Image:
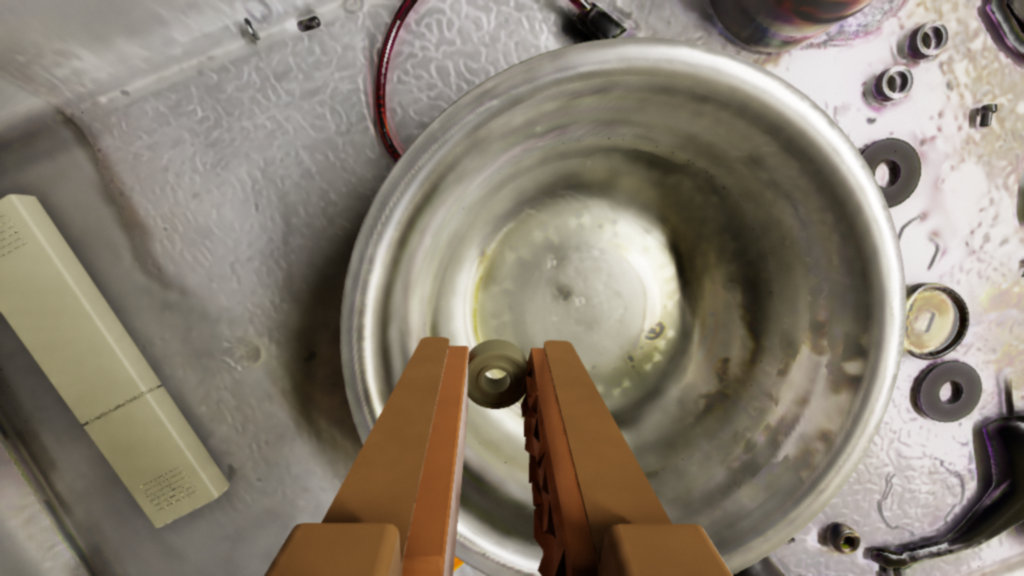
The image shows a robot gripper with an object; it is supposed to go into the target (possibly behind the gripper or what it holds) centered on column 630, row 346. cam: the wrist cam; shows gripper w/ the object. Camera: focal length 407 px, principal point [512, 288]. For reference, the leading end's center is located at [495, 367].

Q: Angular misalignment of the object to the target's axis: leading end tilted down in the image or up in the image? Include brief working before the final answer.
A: Leading end at [495, 367]
10 mm back along its center line: [496, 406]
If it were straight, that would be at [496, 391]
The difference has a component of 16.1 px down in the image
At about 7.19 px/mm, that's 16.1 / 7.19 = 2.2 mm
Its tail end leans asin(2.2 / 10) = 13° that way, so its leading end points up in the image
So: up
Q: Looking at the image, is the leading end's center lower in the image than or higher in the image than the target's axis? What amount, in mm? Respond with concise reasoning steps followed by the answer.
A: Leading end at [495, 367], target at [630, 346]
Gap along the axis ≈ 34.0 mm
Pushed straight in, it lands at [495, 321]
Its miss has a component of 26.0 px up in the image
Scale that way ≈ 4.03 px/mm
Offset = 26.0 / 4.03 = 6.5 mm
So: 6.5 mm higher
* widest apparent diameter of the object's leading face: 64 px
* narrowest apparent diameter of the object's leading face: 55 px
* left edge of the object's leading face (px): [463, 367]
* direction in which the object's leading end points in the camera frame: [-0.04, -0.35, 0.94]
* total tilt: 13°
